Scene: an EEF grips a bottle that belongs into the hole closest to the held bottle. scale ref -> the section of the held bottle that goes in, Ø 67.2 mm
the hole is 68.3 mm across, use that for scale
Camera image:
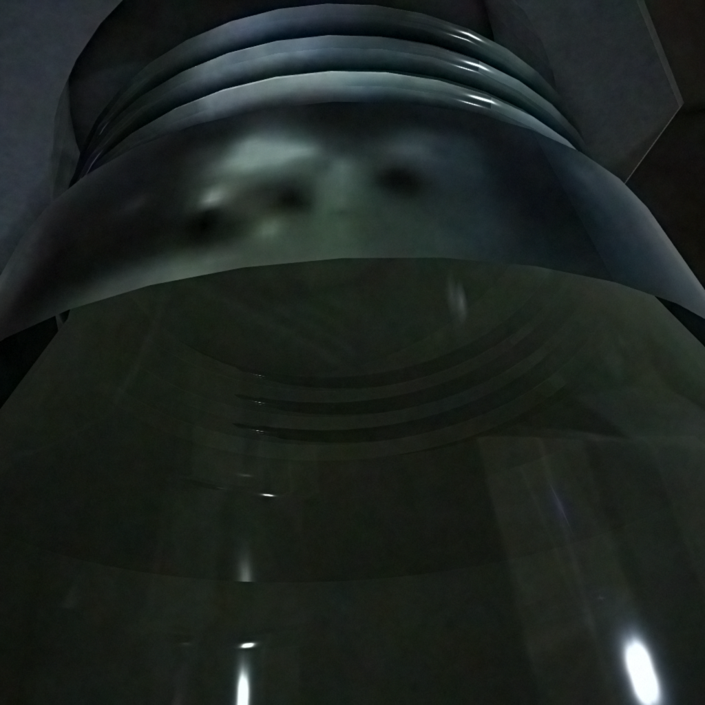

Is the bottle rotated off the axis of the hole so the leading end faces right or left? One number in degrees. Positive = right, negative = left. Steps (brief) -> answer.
Leading end at (338, 258)
30 mm back along its center line: (350, 482)
If it were straight, that would be at (402, 461)
The difference has a component of 57.0 px left
At about 10.32 px/mm, that's 57.0 / 10.32 = 5.5 mm
Its tail end leans asin(5.5 / 30) = 11° that way, so its leading end points right
Answer: +11
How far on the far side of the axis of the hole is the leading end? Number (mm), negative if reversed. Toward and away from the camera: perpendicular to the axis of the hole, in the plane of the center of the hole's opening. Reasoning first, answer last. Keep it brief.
Leading end at (338, 258), hole at (324, 220)
Gap along the axis ≈ 9.1 mm
Pushed straight in, it lands at (325, 216)
Its miss has a component of 3.7 px towards the camera
Scale that way ≈ 5.88 px/mm
Offset = 3.7 / 5.88 = 0.6 mm
Answer: -0.6
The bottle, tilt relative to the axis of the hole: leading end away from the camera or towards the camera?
towards
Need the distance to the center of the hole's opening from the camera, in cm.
8.0 cm
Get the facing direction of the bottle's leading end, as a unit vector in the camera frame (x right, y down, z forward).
[-0.05, -0.83, 0.55]
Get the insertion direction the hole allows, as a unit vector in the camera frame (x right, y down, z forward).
[-0.22, -0.75, 0.63]
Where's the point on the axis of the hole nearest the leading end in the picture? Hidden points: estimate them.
(337, 262)
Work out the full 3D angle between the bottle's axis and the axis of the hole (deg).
12
